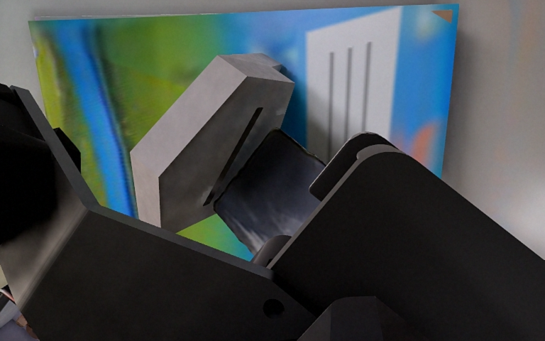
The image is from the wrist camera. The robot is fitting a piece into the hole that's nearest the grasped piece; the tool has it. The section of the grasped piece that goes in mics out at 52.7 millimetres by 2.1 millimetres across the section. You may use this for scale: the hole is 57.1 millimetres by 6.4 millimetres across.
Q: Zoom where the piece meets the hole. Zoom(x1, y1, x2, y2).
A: zoom(180, 70, 380, 270)
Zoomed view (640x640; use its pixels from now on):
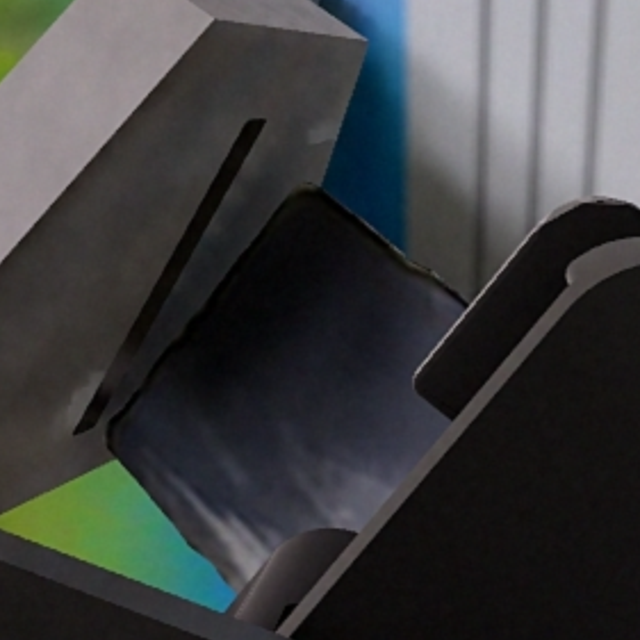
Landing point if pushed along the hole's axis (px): (171, 292)
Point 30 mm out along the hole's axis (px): (323, 412)
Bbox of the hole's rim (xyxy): [69, 118, 268, 438]
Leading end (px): (193, 309)
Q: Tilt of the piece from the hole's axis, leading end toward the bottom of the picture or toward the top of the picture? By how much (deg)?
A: Up, 3°
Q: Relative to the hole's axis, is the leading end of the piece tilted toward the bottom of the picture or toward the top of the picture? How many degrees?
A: Up, 3°
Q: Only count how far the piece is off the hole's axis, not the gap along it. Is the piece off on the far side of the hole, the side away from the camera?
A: Yes
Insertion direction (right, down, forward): [-0.76, -0.59, 0.25]
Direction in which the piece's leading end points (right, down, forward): [-0.73, -0.65, 0.21]
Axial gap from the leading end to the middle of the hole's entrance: 4.4 mm
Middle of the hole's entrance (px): (164, 285)
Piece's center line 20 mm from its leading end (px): (292, 398)
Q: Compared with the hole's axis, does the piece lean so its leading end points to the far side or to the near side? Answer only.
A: Near side
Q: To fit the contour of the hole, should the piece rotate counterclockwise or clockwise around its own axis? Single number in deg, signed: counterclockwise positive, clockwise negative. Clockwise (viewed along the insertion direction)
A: 9
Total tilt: 4°
